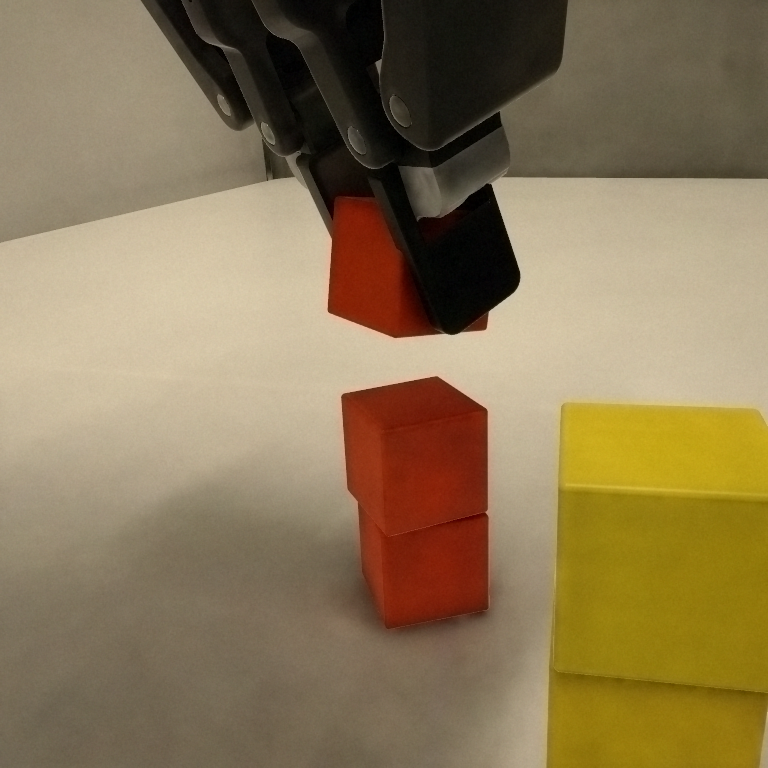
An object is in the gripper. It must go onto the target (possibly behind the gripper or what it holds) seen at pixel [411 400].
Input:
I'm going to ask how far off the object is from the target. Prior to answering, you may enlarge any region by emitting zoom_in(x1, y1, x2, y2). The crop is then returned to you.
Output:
zoom_in(280, 210, 590, 520)
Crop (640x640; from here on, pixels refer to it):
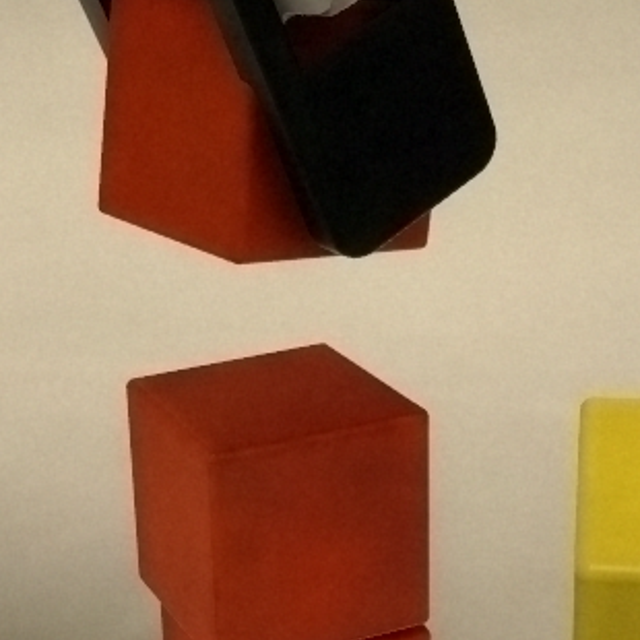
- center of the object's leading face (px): (260, 231)
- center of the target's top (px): (272, 393)
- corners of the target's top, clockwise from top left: (122, 377), (326, 339), (433, 410), (208, 456)
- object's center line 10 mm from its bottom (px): (268, 137)
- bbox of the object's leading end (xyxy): [93, 201, 430, 267]
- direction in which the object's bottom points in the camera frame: [-0.08, 0.96, 0.28]
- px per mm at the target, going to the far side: 3.3
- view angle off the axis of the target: 68.8 deg

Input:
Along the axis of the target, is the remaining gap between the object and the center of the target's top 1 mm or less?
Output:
no
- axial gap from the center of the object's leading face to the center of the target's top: 18 mm
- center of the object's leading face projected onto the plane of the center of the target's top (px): (266, 391)
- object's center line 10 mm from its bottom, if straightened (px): (256, 138)
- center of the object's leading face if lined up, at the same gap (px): (266, 233)

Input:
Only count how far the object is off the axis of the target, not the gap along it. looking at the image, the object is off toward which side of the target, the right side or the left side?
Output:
the left side

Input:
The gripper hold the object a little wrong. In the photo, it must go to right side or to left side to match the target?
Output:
Right side

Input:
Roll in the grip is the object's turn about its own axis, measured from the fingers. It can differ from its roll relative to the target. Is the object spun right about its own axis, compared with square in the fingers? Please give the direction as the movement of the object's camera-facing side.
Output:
yes

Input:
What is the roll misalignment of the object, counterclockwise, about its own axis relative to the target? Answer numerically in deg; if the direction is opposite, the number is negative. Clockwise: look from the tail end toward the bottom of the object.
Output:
13.6

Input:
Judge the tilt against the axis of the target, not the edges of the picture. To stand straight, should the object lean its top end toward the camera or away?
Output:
toward

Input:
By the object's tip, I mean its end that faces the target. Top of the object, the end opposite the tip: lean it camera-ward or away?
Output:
Camera-ward
